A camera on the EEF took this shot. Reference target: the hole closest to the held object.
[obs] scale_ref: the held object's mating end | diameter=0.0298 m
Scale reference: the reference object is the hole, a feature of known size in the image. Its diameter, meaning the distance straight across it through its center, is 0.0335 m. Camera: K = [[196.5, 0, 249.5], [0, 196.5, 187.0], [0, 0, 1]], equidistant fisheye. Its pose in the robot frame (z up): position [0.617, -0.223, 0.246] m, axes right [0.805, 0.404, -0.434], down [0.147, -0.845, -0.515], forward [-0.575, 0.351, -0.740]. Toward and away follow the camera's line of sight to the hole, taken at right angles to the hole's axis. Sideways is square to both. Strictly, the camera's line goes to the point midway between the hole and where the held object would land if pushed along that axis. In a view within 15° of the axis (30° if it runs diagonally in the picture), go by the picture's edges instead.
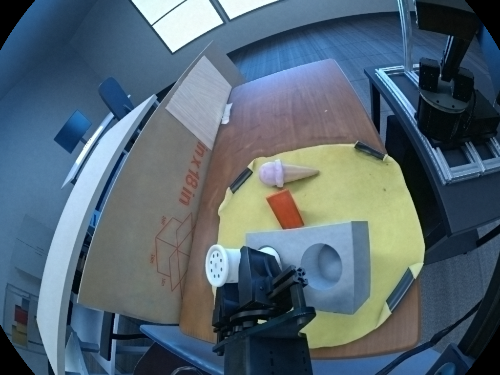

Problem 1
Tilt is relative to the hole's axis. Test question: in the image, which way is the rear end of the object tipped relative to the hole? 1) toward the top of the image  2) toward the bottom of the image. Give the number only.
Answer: 1
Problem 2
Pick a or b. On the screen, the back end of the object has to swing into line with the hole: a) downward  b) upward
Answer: a
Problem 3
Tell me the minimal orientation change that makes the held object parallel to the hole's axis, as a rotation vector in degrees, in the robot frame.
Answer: [3, 3, 3]
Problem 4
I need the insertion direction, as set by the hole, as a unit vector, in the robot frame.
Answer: [0.27, 0.41, -0.87]
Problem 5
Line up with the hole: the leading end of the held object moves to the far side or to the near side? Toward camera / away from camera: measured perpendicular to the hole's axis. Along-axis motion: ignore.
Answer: far side
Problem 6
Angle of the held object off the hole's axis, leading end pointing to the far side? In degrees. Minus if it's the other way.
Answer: -2
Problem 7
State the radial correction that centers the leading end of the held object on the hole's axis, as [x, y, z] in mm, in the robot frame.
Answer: [-3.3, -0.9, -1.5]
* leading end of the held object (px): (267,264)
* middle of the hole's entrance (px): (266,264)
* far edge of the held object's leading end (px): (256,266)
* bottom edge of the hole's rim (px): (270,283)
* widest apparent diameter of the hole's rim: 38 px
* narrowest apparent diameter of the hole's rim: 27 px
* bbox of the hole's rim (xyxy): [253, 245, 281, 283]
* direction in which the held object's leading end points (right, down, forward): [0.79, 0.21, 0.57]
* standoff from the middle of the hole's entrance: 2.4 mm
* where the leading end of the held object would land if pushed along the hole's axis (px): (269,264)
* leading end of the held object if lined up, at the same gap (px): (264,264)
